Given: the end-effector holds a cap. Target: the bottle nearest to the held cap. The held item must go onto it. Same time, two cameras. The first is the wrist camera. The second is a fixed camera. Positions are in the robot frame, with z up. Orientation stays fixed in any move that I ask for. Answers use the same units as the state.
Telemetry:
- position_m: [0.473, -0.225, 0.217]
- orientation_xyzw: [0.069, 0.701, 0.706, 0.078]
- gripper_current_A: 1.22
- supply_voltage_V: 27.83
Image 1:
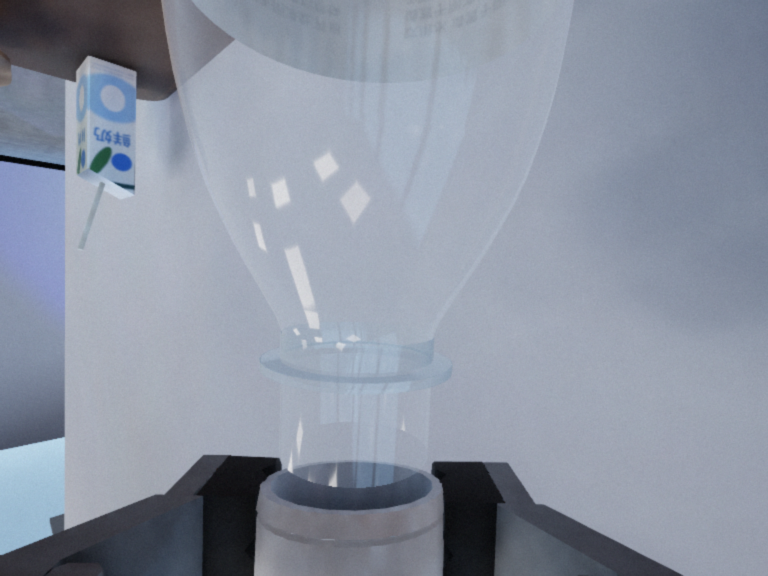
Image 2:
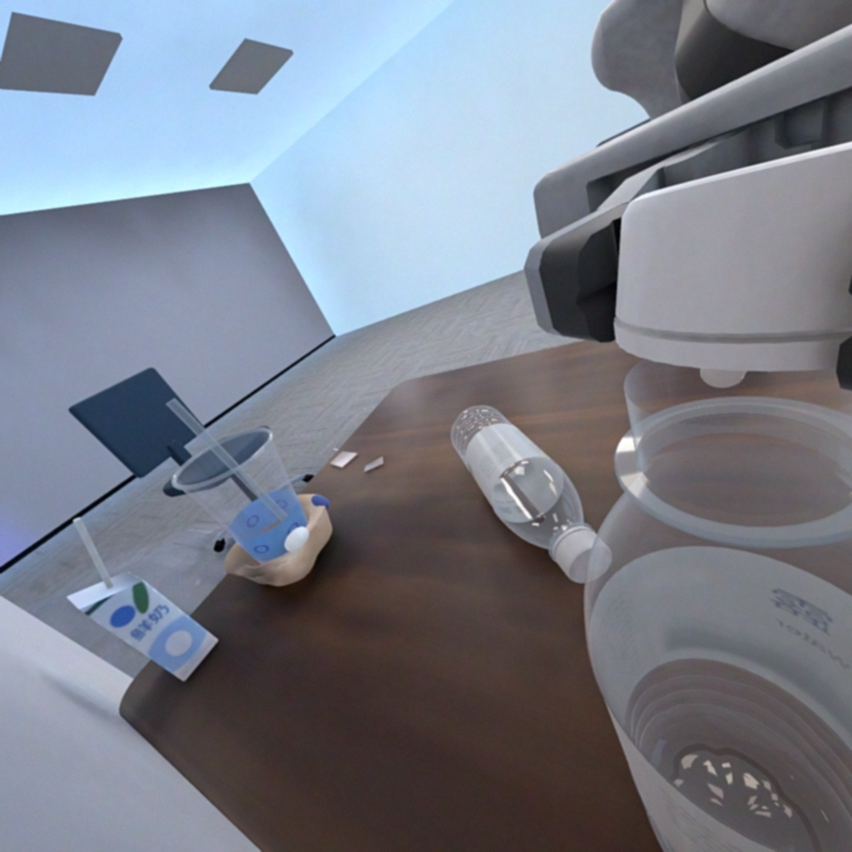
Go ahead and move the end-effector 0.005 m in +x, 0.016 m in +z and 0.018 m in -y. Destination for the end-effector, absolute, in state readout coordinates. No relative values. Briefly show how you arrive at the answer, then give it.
Now at [0.473, -0.225, 0.217]
Move by [0.005, -0.018, 0.016]
x: 0.473 + 0.005 = 0.478
y: -0.225 - 0.018 = -0.243
z: 0.217 + 0.016 = 0.233
Answer: [0.478, -0.243, 0.233]
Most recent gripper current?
1.22 A
